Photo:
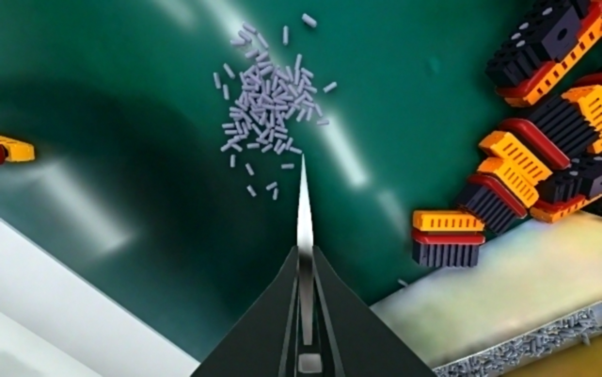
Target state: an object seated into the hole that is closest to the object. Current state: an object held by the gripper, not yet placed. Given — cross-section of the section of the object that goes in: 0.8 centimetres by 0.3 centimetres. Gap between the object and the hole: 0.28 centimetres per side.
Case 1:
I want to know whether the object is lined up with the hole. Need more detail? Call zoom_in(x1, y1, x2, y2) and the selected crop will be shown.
zoom_in(270, 277, 370, 377)
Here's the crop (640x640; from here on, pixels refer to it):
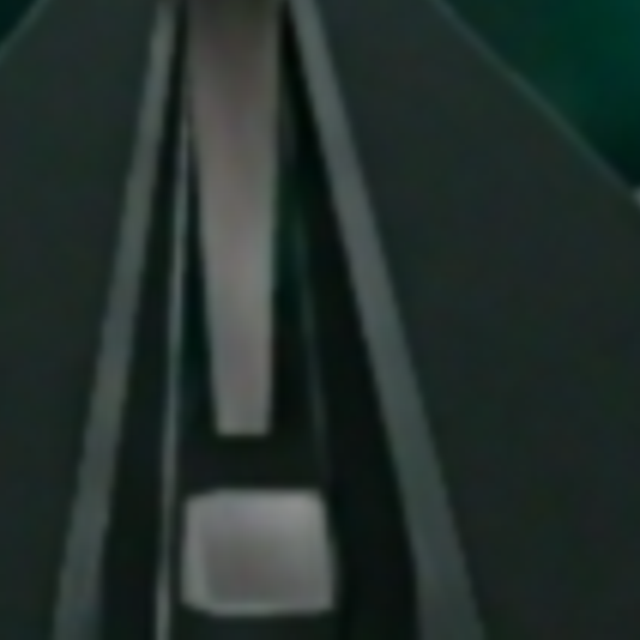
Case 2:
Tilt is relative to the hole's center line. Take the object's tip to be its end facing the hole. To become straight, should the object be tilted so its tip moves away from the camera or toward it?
It should be tilted so its tip moves away from the camera.
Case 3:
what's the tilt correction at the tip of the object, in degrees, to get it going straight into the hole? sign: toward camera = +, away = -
-5°
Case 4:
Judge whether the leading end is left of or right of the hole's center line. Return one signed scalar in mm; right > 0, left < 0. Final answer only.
-0.9
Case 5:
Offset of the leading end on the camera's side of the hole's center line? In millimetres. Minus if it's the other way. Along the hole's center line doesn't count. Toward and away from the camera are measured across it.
-8.7
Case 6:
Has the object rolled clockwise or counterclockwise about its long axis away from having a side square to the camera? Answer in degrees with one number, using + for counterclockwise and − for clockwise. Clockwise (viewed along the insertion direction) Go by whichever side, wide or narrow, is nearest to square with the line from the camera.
0
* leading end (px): [242, 427]
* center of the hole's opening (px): [264, 549]
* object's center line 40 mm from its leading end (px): [233, 81]
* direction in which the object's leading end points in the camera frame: [0.03, 0.98, 0.18]
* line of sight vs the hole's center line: 31 degrees
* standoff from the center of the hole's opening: 3.3 mm
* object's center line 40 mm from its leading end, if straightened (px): [208, 111]
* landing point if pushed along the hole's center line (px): [244, 450]
